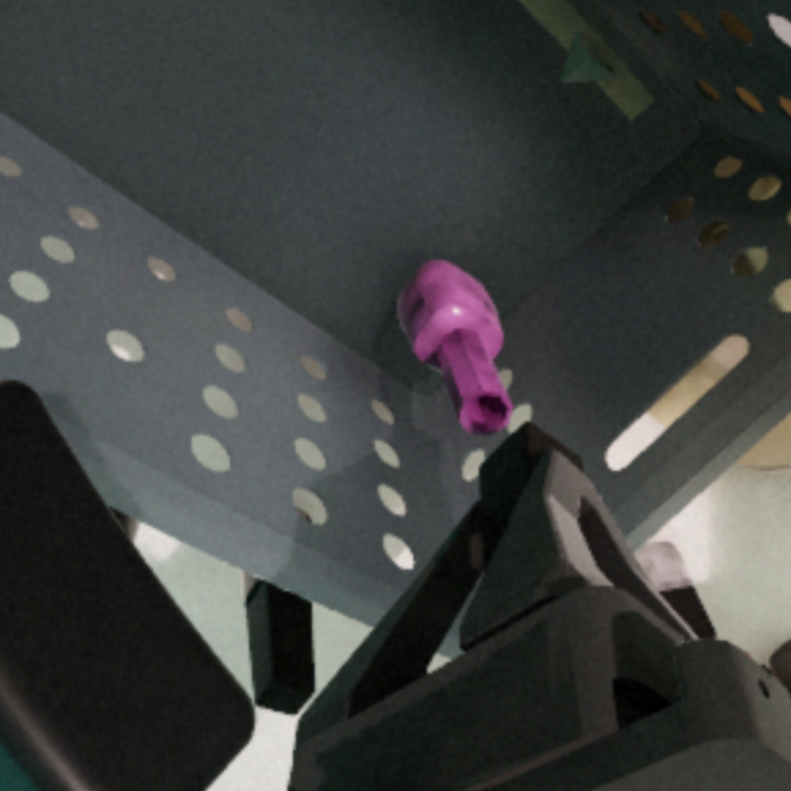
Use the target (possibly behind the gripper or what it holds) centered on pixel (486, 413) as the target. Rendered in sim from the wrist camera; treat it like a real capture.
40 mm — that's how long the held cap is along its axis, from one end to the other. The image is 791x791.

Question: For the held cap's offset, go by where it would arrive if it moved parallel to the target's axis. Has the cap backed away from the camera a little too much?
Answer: Yes

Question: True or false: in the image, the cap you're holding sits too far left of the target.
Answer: False

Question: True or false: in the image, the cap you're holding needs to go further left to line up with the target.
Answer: True

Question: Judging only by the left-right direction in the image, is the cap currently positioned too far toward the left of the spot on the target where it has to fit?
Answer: No

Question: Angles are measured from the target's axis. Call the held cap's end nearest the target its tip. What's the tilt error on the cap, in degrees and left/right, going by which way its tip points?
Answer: 13.2° right

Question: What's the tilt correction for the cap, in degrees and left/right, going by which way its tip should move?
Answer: 13.2° left
